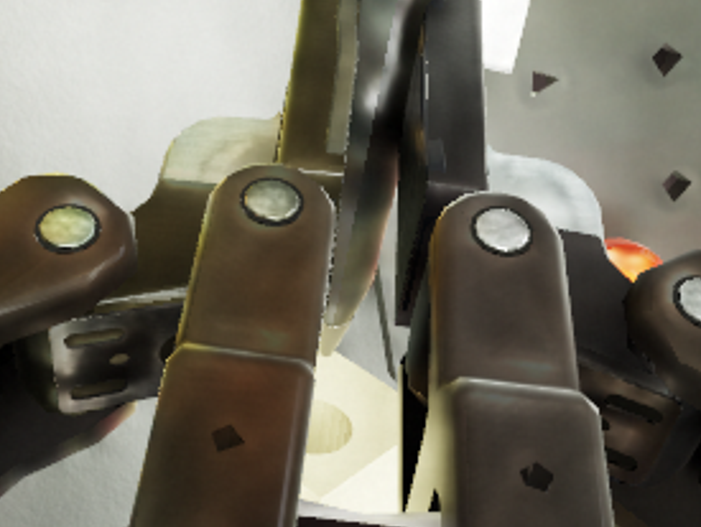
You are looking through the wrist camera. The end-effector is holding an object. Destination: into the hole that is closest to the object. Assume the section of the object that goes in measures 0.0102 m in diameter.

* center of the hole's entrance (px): (311, 425)
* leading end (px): (325, 352)
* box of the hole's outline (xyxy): [269, 398, 352, 454]
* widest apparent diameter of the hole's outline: 84 px
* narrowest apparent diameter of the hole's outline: 55 px
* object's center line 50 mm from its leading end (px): (373, 103)
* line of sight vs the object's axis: 41°
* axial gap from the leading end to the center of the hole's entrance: 14.2 mm
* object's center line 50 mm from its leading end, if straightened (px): (367, 61)
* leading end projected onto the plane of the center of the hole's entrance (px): (316, 417)
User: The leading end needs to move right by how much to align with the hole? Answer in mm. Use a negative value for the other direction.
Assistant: -0.6
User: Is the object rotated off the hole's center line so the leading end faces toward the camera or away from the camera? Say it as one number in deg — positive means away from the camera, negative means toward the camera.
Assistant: 12
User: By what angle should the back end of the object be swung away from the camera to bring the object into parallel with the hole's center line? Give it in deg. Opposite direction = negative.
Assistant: 12
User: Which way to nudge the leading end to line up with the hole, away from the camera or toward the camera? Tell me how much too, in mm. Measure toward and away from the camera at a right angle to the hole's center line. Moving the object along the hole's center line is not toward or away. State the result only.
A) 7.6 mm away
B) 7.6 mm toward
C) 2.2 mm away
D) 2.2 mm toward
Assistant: D
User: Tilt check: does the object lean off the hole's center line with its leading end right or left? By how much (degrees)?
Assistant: left, 2°
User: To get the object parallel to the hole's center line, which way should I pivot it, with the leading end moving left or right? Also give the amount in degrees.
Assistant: right, 2°
